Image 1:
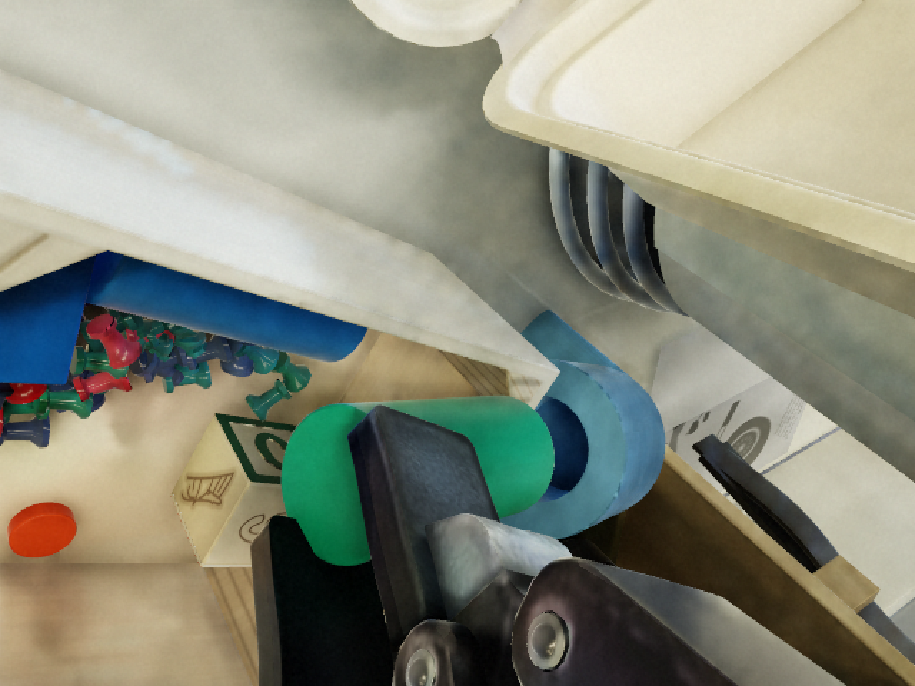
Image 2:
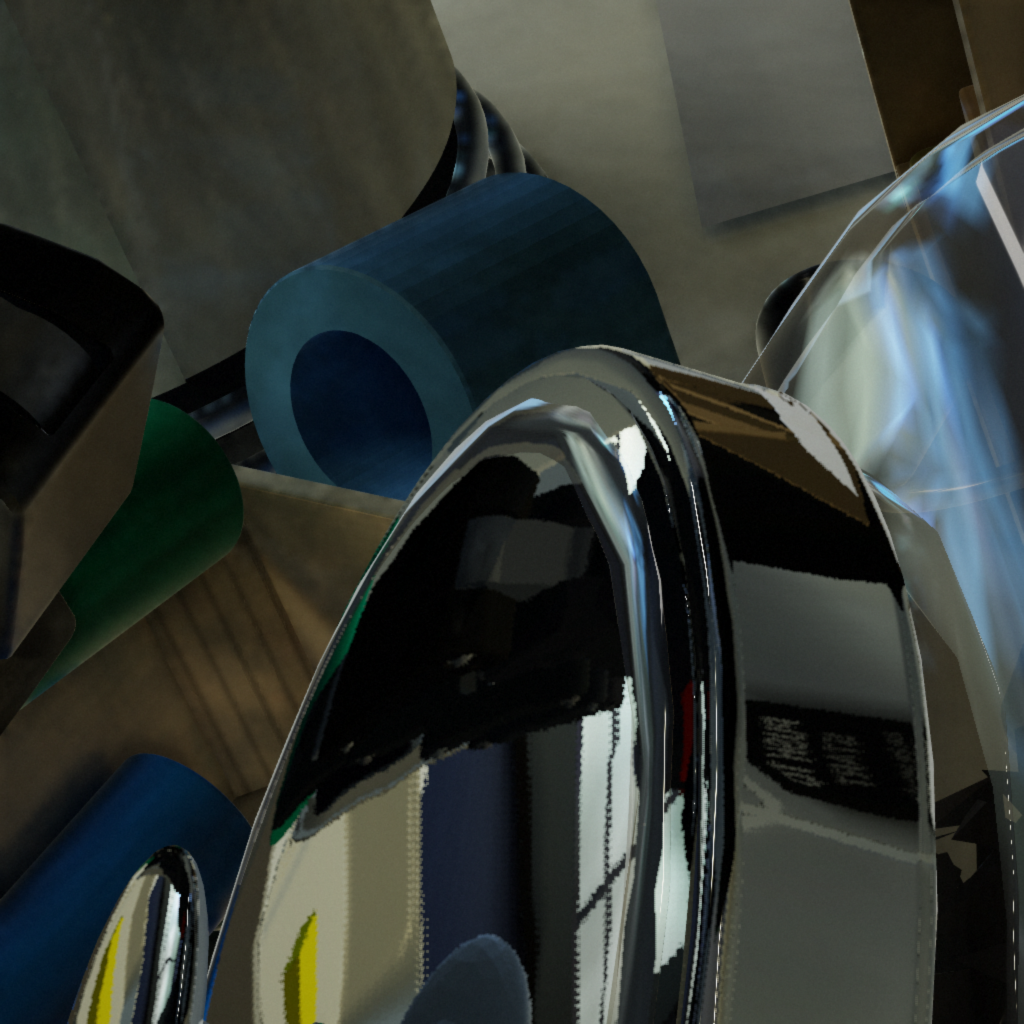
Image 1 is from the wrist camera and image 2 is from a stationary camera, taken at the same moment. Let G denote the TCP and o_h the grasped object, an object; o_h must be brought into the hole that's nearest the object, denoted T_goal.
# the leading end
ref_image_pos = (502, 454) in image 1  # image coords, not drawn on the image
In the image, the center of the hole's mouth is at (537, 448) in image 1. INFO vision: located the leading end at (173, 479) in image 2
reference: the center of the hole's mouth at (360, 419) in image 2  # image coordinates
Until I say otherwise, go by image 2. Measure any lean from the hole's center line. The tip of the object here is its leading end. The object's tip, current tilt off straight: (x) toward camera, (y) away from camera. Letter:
y
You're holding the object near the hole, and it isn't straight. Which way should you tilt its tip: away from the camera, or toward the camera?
toward
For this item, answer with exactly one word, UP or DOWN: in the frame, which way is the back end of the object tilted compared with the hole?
DOWN
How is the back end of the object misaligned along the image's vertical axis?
Tilted down
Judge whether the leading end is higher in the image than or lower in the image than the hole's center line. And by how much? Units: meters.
Higher, 0.0055 m
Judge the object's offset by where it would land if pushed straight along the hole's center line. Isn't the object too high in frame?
Yes
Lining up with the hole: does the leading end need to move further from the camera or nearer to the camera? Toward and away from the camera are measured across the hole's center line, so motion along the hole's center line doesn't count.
Nearer
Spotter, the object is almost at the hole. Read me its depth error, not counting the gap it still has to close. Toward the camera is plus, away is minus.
-1.6 mm
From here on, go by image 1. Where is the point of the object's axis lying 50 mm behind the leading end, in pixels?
(361, 480)
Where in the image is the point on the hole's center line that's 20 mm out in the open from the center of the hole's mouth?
(508, 452)
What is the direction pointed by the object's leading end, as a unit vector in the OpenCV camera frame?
[0.55, 0.03, 0.83]
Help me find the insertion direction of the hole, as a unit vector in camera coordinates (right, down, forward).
[0.46, 0.07, 0.88]
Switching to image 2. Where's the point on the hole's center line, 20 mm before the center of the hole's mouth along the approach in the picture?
(272, 467)
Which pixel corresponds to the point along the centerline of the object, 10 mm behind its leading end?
(130, 509)
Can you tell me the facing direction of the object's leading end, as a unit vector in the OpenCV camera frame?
[0.56, -0.46, 0.70]
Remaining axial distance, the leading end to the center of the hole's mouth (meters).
0.0363 m
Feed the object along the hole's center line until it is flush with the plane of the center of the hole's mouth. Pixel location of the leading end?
(337, 391)
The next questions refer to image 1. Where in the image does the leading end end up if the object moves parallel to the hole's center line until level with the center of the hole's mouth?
(556, 445)
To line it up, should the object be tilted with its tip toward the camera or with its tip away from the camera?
Tilt it 6° with its tip away from the camera.
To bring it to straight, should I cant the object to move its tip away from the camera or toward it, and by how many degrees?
Tip away from the camera, 6°
